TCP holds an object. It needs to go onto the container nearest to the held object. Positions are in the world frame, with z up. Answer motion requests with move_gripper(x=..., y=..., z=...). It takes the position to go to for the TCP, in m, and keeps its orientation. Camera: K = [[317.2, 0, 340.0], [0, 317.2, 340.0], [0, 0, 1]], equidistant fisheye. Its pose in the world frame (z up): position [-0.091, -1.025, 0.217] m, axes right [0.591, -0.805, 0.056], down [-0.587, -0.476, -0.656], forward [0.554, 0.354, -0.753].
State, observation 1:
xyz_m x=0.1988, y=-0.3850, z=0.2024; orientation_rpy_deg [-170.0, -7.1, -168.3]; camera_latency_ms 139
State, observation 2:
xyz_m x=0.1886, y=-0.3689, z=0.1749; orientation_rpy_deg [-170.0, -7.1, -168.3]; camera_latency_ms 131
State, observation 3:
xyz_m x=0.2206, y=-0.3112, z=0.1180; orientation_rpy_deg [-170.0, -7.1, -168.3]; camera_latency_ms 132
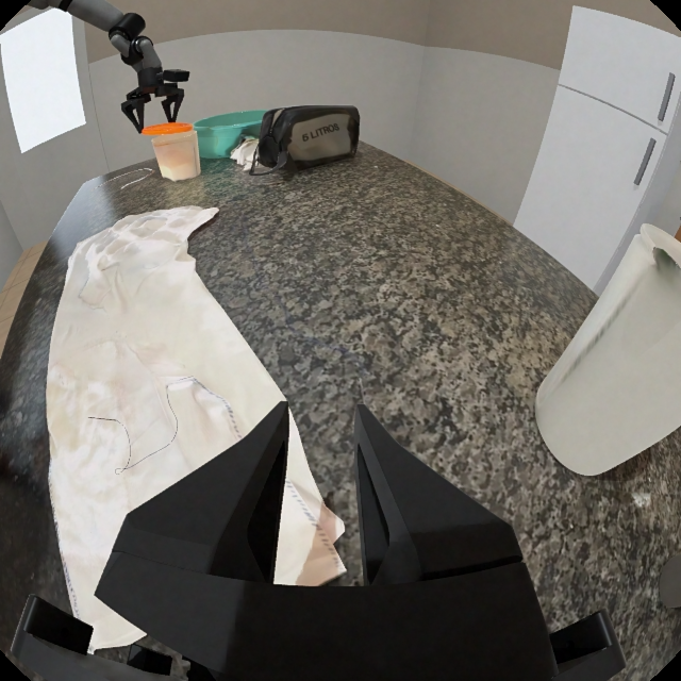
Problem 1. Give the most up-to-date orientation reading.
[-170.0, -7.1, -168.3]
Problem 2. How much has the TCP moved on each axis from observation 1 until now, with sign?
x=0.0218, y=0.0738, z=-0.0844
